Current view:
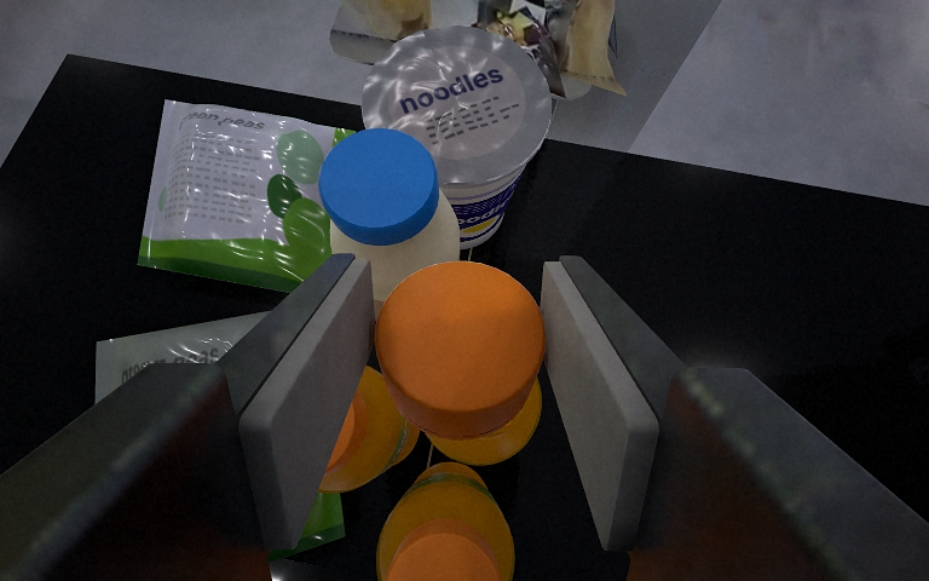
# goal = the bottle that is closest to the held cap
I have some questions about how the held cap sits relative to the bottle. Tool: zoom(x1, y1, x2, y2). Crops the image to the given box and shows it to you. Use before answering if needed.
zoom(320, 270, 560, 510)
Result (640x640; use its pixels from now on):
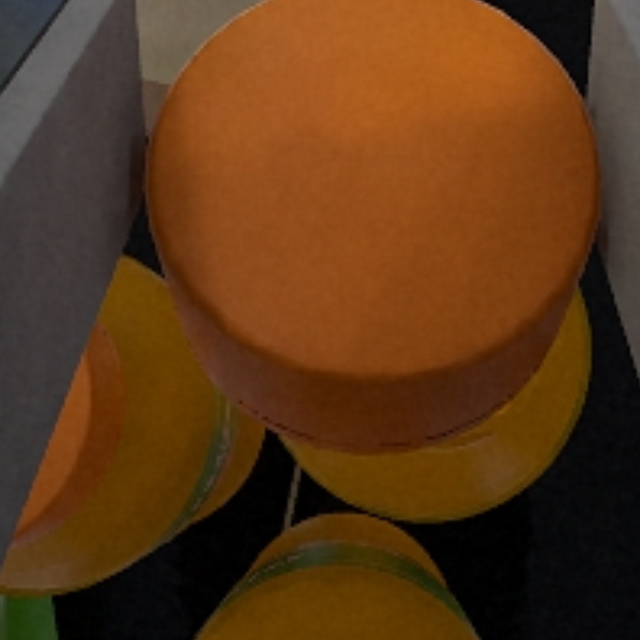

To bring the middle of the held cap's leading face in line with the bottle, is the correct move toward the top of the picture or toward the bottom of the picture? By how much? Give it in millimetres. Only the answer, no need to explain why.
down, 2.1 mm

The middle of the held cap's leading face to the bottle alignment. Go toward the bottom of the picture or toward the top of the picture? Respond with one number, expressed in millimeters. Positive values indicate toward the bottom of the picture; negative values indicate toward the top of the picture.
2.1

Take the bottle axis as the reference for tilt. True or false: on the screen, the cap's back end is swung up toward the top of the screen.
True

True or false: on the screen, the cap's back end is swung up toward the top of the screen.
True
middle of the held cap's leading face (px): [371, 253]
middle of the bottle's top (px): [442, 320]
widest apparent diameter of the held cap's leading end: 397 px
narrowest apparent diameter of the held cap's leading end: 370 px
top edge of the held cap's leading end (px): [370, 83]
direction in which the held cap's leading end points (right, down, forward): [-0.03, 0.53, 0.84]
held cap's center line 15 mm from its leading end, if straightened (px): [373, 224]
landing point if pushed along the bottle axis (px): [367, 301]
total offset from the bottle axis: 8.7 mm
